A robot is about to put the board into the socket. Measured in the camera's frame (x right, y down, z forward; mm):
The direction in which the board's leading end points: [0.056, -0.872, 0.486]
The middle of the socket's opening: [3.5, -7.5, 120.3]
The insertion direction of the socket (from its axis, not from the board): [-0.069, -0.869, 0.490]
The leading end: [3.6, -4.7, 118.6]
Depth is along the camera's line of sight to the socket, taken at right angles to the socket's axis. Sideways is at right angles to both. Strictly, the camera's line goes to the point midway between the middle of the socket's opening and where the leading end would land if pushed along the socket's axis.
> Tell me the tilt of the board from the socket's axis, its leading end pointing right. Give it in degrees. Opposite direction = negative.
7
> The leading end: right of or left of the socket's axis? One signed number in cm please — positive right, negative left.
0.0
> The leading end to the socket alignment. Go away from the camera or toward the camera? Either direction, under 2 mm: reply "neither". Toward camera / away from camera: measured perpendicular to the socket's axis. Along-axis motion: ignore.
neither
